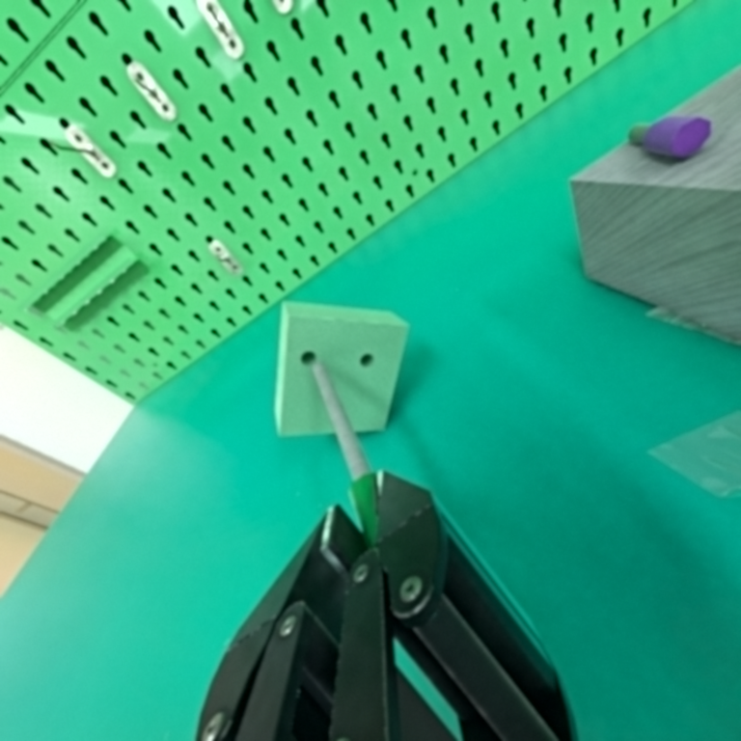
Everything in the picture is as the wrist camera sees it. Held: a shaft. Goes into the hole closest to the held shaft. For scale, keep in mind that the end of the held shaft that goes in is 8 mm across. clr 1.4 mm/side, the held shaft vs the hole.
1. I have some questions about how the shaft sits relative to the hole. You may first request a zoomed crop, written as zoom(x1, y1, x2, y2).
zoom(260, 310, 360, 410)
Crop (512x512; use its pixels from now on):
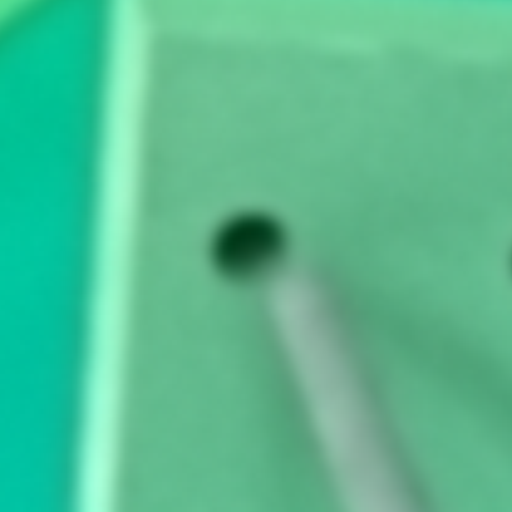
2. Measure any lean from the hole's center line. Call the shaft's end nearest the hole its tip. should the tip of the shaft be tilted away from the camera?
yes
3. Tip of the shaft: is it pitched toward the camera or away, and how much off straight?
Toward, 6°
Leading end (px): (298, 282)
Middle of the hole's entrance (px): (251, 249)
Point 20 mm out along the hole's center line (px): (279, 316)
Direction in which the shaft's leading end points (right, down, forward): [-0.34, -0.52, 0.78]
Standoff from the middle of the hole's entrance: 11.8 mm
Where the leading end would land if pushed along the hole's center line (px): (281, 244)
